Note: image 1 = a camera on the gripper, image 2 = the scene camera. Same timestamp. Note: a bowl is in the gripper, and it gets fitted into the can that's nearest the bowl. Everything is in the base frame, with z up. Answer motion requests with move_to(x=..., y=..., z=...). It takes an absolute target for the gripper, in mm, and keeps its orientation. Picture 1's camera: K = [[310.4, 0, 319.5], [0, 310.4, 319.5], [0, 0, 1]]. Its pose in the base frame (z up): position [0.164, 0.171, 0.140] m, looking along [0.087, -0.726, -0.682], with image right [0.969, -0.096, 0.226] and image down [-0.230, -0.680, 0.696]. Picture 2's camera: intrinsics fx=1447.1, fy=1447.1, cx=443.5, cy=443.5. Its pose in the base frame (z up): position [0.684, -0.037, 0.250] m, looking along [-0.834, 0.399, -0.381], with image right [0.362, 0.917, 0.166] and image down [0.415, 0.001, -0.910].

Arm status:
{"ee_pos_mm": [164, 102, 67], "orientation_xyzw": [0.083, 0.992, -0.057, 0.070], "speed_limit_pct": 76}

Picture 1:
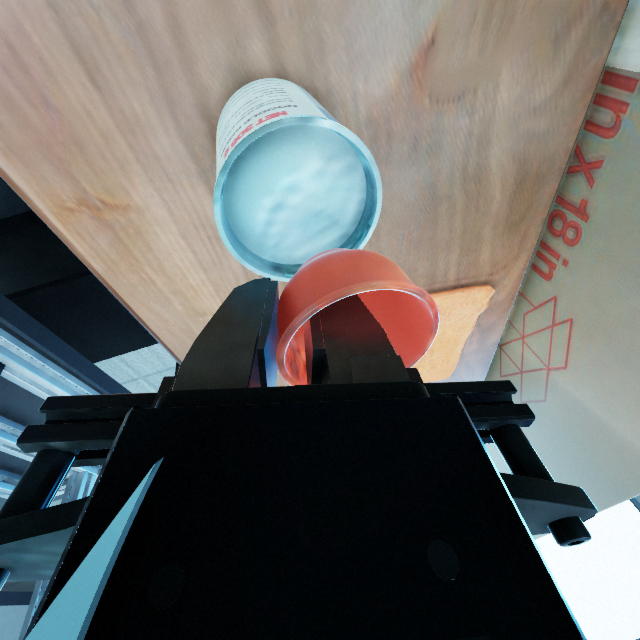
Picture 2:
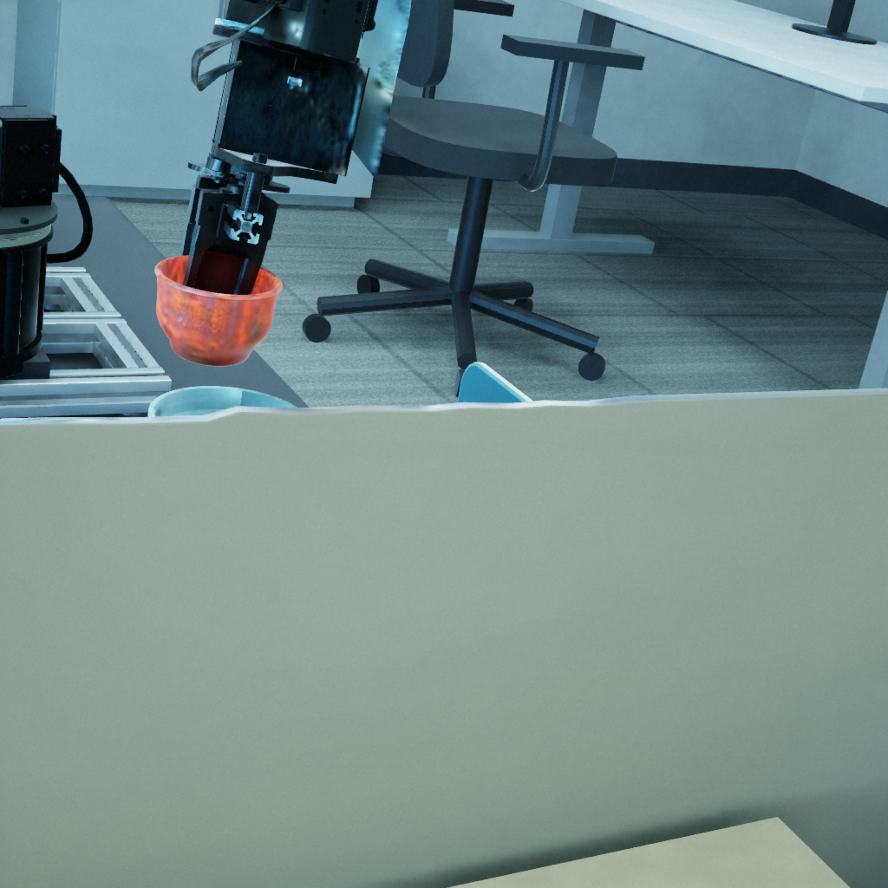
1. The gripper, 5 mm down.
move_to(x=164, y=102, z=62)
